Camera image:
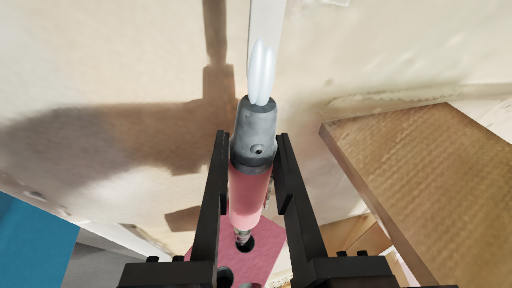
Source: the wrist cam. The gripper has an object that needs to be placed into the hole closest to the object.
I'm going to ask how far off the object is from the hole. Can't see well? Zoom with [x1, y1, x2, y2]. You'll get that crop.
[180, 180, 280, 280]
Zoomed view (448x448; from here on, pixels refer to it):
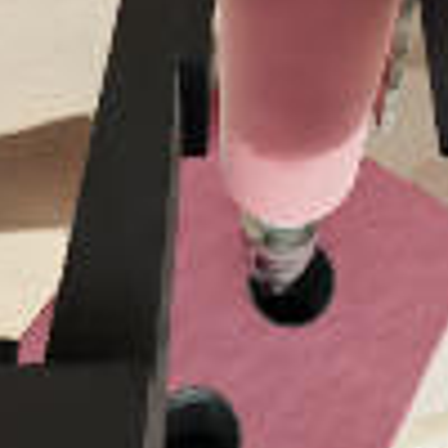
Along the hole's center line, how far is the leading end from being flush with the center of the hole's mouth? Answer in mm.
Can't tell exactly from this far: about 0 to 13 mm. A closer look would help.
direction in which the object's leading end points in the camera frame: [-0.10, 0.70, 0.70]
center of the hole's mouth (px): (291, 279)
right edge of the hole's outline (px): (332, 286)
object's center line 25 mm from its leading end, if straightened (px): (283, 209)
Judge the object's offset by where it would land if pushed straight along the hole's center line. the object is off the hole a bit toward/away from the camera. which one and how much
away, 2 mm
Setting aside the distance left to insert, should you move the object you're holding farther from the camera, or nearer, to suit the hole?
Nearer
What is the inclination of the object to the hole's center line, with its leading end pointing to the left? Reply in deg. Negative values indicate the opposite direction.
0
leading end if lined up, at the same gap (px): (294, 264)
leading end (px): (276, 253)
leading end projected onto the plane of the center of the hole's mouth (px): (274, 269)
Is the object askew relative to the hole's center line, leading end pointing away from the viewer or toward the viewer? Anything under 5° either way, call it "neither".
neither
